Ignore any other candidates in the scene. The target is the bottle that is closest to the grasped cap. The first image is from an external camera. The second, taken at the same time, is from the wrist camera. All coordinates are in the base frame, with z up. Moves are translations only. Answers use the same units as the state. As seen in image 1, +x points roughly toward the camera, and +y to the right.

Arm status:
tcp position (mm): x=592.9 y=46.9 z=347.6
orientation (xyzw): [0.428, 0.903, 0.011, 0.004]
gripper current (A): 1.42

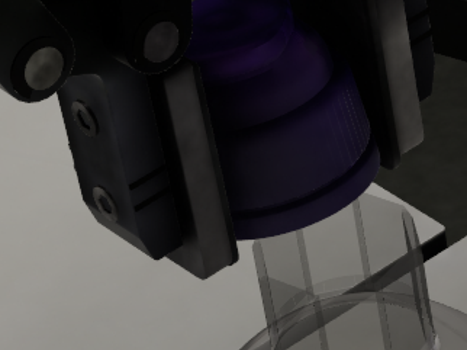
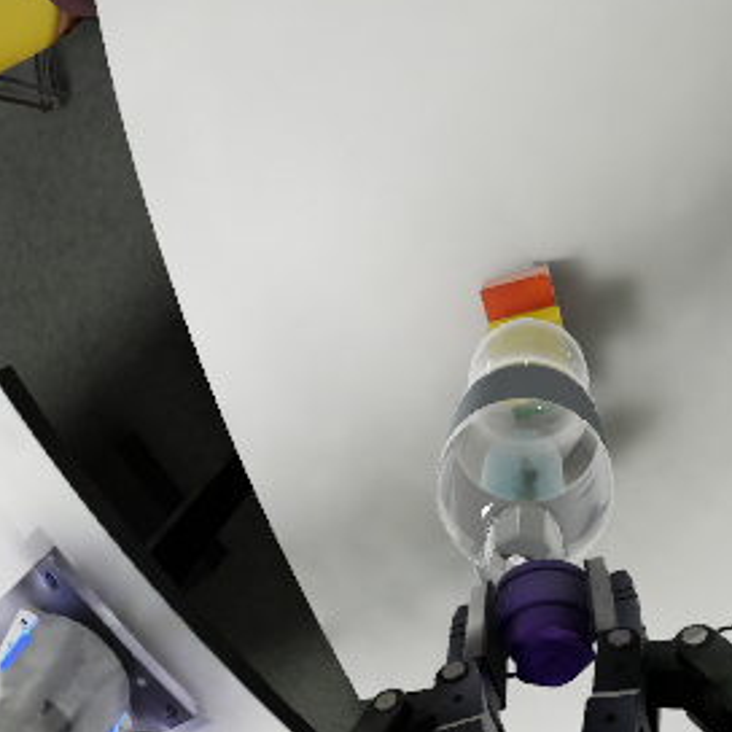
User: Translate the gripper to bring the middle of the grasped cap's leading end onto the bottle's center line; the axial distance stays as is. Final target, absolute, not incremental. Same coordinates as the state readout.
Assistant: x=591.5 y=53.8 z=347.6
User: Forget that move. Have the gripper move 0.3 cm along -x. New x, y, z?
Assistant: x=589.9 y=46.9 z=347.6
